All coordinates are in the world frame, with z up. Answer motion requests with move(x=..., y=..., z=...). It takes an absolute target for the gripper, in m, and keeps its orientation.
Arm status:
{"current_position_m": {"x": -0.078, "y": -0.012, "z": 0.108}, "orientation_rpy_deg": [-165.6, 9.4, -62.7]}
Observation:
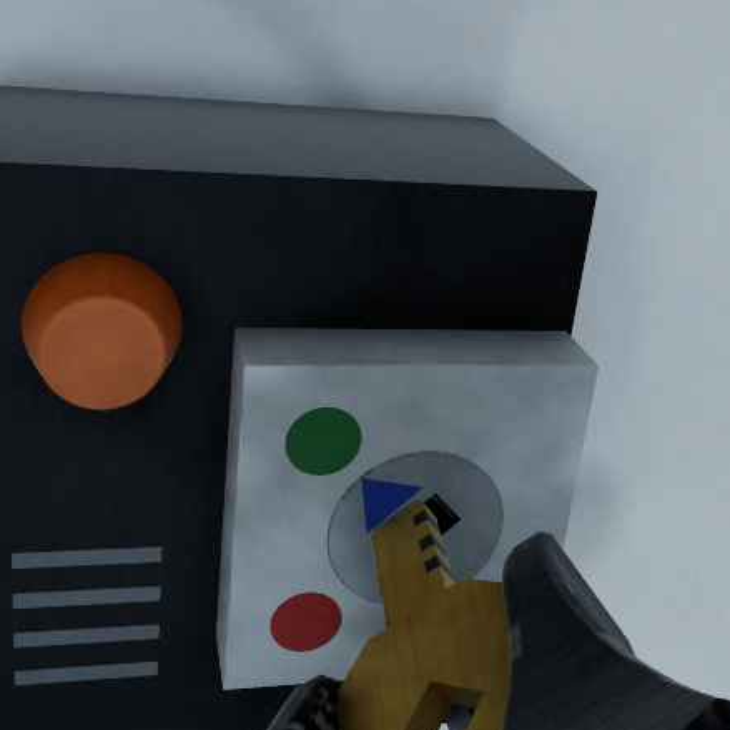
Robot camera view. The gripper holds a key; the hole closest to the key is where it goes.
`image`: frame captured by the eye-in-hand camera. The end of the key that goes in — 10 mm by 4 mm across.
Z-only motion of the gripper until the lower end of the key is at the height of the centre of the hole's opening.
move(x=-0.078, y=-0.012, z=0.102)
